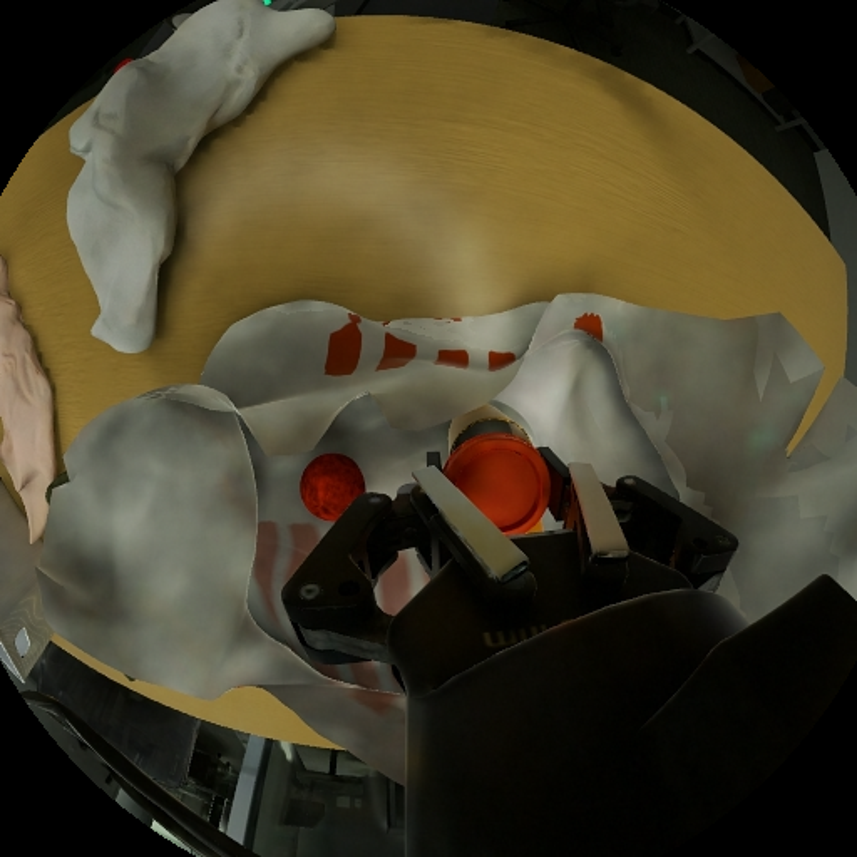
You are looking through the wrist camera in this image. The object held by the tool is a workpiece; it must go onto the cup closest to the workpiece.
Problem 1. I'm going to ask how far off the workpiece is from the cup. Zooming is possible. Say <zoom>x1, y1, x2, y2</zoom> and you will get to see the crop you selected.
<zoom>380, 320, 600, 540</zoom>
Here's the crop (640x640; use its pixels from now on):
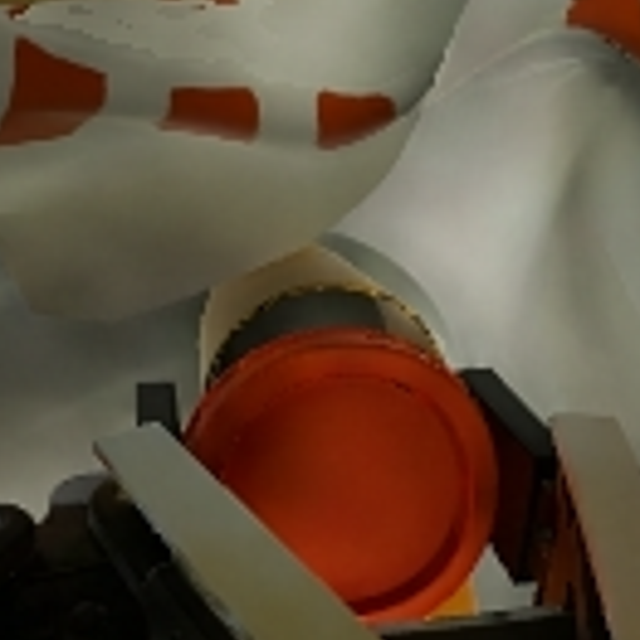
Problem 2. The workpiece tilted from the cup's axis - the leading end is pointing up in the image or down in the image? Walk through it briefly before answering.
Leading end at x=336, y=487
10 mm back along its center line: x=352, y=507
If it were straight, that would be at x=354, y=515
The difference has a component of 7.6 px up in the image
At about 5.91 px/mm, that's 7.6 / 5.91 = 1.3 mm
Its rear end leans asin(1.3 / 10) = 7° that way, so its leading end points down in the image
Answer: down
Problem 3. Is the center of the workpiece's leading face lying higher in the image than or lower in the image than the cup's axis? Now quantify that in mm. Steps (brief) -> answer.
Leading end at x=336, y=487, cup at x=329, y=404
Gap along the axis ≈ 22.3 mm
Pushed straight on, it lands at x=304, y=434
Its miss has a component of 29.3 px down in the image
Scale that way ≈ 5.16 px/mm
Offset = 29.3 / 5.16 = 5.7 mm
Answer: lower, 5.7 mm
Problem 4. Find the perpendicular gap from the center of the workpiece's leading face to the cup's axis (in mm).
7.0 mm
